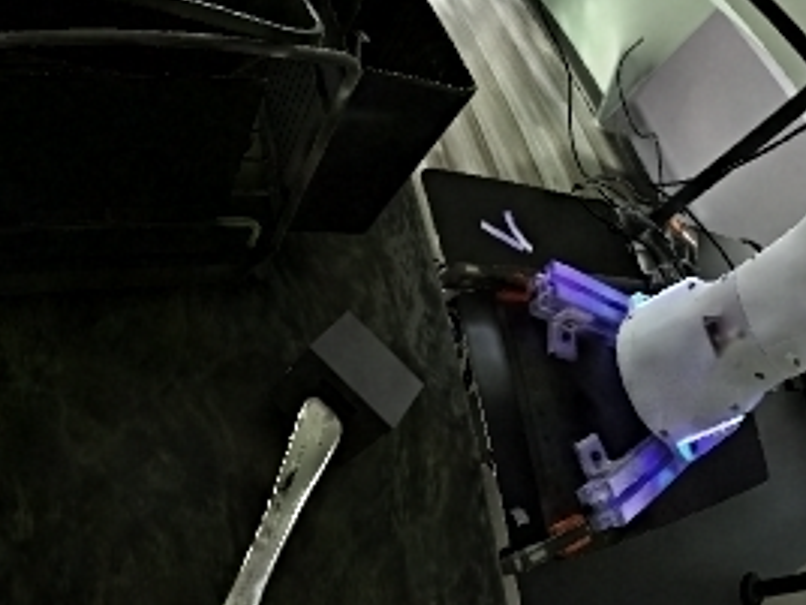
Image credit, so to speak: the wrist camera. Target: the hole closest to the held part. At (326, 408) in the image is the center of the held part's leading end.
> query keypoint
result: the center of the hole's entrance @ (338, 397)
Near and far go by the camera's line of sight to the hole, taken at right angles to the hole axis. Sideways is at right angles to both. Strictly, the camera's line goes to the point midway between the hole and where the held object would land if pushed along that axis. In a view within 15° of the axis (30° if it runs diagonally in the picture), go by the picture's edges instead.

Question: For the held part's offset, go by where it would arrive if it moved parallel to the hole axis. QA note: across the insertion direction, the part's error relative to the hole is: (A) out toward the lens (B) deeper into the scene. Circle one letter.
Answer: A
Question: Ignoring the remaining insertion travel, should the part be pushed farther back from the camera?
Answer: Yes.
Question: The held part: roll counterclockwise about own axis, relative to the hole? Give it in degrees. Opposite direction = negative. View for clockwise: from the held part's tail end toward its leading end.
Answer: -7
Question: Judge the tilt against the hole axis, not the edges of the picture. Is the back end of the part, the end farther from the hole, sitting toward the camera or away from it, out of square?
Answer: Toward the camera
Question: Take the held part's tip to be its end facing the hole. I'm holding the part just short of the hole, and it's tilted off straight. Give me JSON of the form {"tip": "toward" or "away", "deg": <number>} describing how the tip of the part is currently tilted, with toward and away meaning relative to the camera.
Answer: {"tip": "away", "deg": 12}
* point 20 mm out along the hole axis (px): (316, 422)
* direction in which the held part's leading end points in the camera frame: [0.22, -0.50, 0.84]
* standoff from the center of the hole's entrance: 12.5 mm
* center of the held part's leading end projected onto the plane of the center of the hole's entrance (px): (340, 392)
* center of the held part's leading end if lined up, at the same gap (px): (324, 412)
